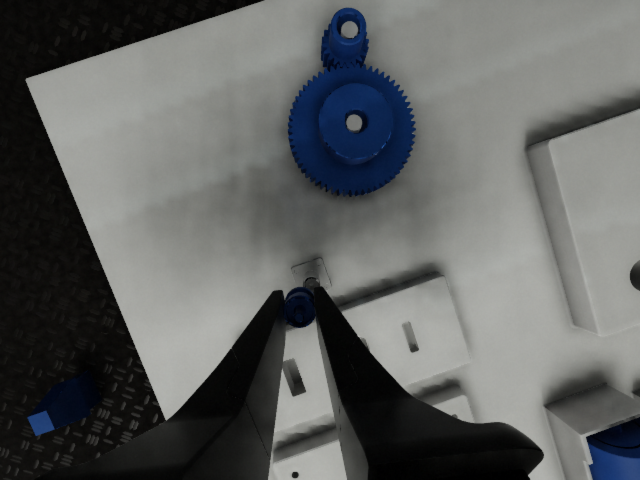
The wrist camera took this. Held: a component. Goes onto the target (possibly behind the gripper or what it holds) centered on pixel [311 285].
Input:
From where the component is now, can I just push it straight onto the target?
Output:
Not yet. Tilt the component's tail end 2° away from the camera, pivoting on its leading end. Shift the component 5 mm right and 8 mm toward the camera. Then push it straight on.
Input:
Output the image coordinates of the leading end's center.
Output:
[300, 301]
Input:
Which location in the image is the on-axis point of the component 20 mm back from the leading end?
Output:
[299, 315]
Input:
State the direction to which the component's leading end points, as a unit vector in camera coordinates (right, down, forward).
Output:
[-0.05, -0.03, 1.00]
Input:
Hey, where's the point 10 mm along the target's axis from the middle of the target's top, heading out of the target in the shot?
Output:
[311, 290]
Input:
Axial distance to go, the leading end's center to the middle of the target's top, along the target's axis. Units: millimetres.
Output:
Hard to tell when looking along the axis: probably 0 to 9 mm. A side view would help.
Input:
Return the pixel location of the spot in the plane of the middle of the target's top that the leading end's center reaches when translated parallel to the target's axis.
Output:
[300, 301]
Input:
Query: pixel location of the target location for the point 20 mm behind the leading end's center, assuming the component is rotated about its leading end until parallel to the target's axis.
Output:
[298, 317]
